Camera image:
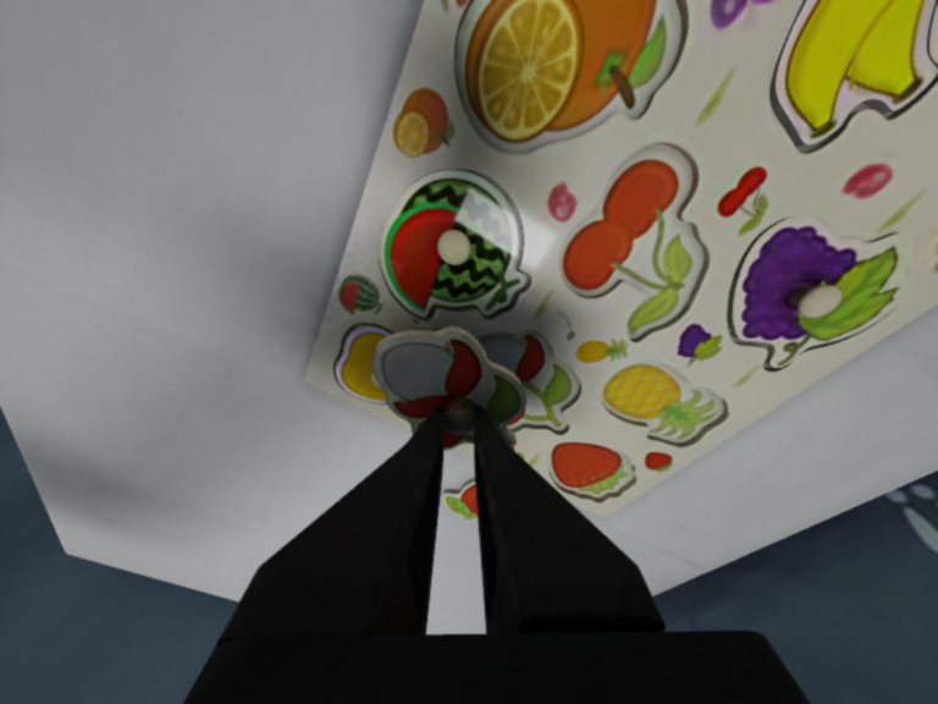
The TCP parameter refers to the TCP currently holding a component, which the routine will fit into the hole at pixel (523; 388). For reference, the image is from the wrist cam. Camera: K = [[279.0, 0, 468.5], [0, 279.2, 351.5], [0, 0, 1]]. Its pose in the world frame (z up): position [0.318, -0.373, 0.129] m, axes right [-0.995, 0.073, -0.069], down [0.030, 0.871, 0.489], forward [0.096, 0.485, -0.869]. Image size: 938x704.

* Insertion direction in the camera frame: [0.07, -0.49, 0.87]
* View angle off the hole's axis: 37°

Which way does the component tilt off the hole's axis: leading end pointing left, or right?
Left

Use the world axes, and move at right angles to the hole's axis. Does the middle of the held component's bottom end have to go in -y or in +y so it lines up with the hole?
+y
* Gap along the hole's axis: 30 mm
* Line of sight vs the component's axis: 44°

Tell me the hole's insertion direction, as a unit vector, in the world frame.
[0.00, 0.00, -1.00]

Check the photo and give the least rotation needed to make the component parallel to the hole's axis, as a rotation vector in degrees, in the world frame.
[6, 4, 0]

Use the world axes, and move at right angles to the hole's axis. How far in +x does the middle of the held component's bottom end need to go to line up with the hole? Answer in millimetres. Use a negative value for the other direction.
-31
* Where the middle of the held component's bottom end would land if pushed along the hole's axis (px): (462, 359)

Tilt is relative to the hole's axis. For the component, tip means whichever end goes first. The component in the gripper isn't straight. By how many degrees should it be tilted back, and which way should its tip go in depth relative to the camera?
6°, tip away from the camera
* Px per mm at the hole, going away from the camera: 1.5
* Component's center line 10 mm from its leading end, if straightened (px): (453, 412)
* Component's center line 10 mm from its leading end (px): (455, 414)

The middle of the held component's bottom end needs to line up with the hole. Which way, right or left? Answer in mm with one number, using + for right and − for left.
32

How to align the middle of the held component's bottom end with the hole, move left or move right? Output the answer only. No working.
Right
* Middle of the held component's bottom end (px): (456, 396)

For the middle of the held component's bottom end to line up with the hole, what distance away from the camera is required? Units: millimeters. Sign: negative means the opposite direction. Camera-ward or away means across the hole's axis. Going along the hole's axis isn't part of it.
19

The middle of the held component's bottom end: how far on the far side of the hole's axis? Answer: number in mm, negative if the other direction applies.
-19
